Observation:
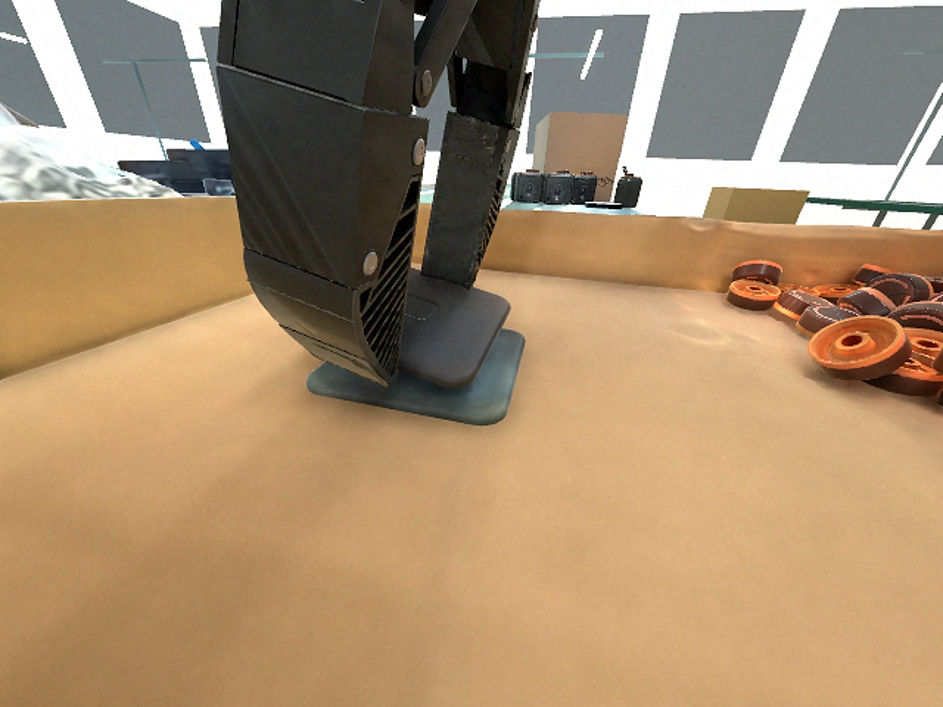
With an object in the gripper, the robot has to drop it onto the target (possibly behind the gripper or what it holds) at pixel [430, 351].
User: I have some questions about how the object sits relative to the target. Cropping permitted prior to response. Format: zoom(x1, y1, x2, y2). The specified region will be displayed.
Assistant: zoom(200, 160, 650, 610)
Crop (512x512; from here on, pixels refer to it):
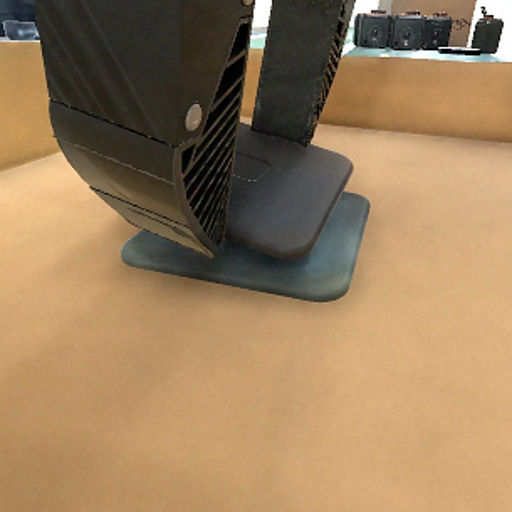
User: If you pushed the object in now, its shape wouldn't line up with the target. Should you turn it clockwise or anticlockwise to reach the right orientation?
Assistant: Turn it anticlockwise.
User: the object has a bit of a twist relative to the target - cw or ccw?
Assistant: cw
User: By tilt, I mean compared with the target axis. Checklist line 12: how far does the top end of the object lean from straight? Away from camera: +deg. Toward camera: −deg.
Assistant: -9°
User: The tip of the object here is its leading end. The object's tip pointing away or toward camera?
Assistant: away
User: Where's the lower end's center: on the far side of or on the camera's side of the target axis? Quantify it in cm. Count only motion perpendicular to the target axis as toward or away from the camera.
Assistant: Far side, 0.96 cm
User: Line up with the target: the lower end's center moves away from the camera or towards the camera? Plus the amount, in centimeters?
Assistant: Towards, 0.96 cm
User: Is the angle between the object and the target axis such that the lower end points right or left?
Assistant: Left
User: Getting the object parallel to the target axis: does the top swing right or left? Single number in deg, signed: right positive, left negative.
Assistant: -8
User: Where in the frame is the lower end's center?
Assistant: x=241, y=172
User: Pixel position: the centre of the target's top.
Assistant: x=262, y=218
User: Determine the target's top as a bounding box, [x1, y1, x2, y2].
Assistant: [105, 172, 372, 298]
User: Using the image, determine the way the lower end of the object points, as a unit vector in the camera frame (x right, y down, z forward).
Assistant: [-0.19, 0.80, 0.57]
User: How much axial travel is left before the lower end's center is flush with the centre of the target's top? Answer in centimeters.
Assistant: 1.43 cm
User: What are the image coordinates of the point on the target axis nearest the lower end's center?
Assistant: x=261, y=182
